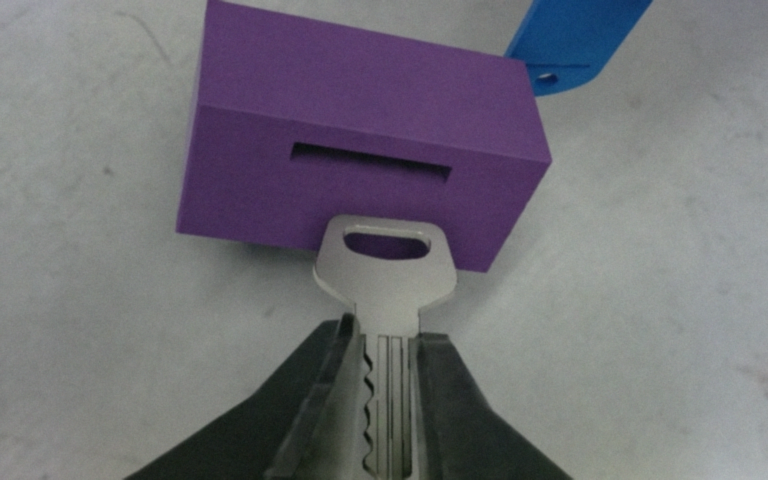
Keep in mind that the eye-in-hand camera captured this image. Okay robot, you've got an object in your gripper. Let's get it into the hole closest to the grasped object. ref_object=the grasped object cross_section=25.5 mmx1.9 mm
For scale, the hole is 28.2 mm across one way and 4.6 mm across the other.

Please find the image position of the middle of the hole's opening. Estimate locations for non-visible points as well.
[372, 164]

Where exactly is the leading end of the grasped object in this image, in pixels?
[386, 220]

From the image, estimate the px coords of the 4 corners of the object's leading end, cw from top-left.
[331, 211], [442, 223], [440, 229], [329, 218]

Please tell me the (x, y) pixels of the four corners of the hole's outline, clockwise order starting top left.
[294, 141], [453, 167], [444, 185], [288, 161]

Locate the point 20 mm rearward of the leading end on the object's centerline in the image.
[386, 311]

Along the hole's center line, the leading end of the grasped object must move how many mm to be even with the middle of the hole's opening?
1.0 mm

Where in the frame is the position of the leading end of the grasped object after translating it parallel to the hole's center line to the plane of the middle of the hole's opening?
[385, 216]

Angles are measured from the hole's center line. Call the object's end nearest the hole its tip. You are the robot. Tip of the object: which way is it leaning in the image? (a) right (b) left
a

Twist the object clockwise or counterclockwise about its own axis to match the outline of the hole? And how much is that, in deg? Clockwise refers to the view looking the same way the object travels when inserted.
7 degrees clockwise

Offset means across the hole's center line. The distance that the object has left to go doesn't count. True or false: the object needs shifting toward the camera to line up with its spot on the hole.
True

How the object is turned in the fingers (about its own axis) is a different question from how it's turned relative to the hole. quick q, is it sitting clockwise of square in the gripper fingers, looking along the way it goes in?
yes

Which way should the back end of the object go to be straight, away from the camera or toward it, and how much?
Toward the camera, 2 degrees.
